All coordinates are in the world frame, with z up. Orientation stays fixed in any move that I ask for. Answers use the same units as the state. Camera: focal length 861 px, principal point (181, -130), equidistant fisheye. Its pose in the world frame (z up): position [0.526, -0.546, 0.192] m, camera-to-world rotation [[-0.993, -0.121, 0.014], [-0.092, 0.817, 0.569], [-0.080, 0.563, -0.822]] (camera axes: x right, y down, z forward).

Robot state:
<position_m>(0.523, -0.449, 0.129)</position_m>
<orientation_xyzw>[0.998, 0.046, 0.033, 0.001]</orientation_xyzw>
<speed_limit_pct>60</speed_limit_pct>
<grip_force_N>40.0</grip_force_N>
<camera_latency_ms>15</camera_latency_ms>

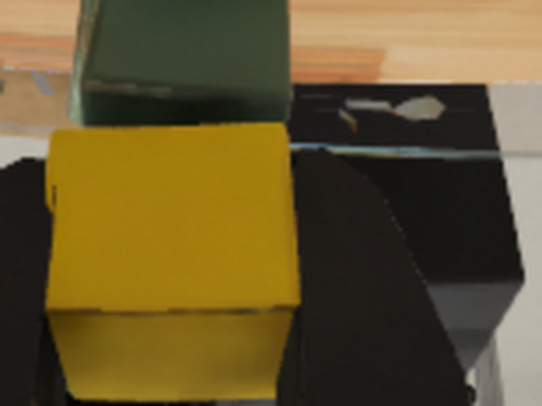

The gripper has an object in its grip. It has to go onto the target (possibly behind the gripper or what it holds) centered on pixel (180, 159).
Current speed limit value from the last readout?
60%
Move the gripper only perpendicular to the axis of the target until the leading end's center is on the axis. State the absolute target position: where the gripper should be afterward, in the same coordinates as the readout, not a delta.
(0.523, -0.447, 0.129)
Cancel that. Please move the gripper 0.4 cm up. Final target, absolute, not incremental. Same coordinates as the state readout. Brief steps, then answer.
Now at (0.523, -0.449, 0.129)
Move by (0.000, 0.000, 0.004)
x: 0.523 + 0.000 = 0.523
y: -0.449 + 0.000 = -0.449
z: 0.129 + 0.004 = 0.133
So: (0.523, -0.449, 0.133)
